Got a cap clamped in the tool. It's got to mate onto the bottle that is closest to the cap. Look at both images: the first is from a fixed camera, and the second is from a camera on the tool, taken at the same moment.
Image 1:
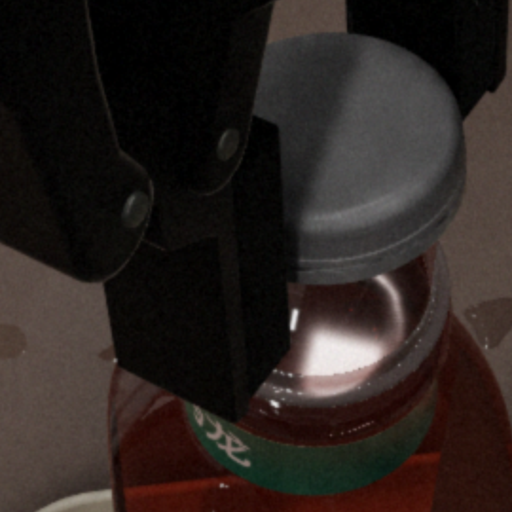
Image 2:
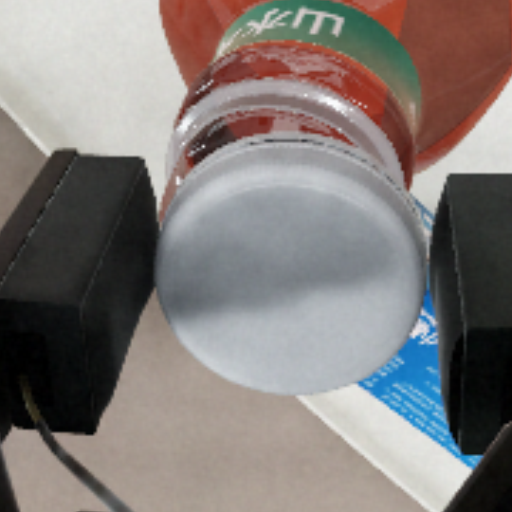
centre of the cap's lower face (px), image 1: (327, 178)
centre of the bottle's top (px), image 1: (317, 235)
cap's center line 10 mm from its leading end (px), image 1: (324, 131)
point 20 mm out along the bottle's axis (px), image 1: (321, 163)
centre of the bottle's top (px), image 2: (266, 234)
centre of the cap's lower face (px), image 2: (293, 252)
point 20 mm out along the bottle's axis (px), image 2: (239, 313)
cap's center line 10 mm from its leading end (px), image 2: (288, 284)
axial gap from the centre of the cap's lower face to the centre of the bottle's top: 6.7 mm
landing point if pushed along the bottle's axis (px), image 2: (301, 228)
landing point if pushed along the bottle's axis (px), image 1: (326, 202)
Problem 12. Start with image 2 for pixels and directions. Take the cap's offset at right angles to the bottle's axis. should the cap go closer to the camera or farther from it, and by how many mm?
farther from the camera, 3.4 mm
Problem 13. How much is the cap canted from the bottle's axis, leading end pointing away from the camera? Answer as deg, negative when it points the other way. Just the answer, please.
10.7
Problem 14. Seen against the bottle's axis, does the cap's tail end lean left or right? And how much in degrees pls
right, 3.2°
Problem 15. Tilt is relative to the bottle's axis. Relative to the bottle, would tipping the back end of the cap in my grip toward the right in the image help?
No
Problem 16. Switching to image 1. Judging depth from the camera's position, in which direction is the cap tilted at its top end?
Away from the camera's position
